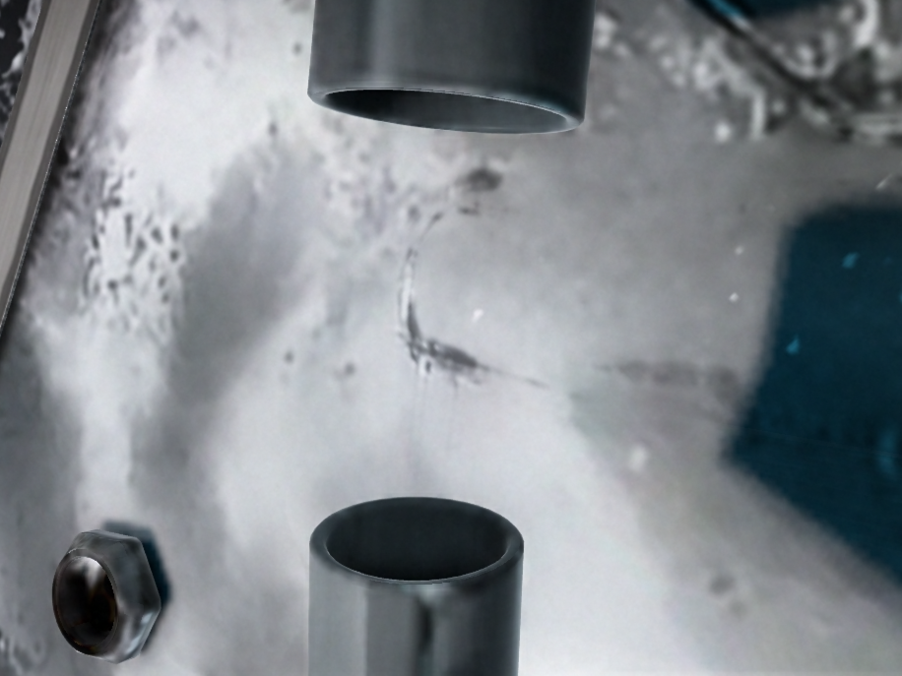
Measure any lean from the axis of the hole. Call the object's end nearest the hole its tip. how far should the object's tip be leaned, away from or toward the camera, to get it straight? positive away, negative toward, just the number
+6°
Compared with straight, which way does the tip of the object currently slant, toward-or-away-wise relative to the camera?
Toward the camera
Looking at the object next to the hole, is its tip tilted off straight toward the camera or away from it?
Its tip is tilted off toward the camera.
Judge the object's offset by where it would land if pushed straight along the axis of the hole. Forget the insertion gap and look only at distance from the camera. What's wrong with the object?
Too close to the camera.
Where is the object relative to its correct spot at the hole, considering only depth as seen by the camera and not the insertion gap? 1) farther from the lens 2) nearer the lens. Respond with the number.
2
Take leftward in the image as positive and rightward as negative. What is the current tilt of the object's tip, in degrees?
4°
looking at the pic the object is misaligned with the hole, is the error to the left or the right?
to the right
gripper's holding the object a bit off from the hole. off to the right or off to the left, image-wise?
to the right
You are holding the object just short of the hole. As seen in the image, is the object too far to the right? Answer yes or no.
Yes
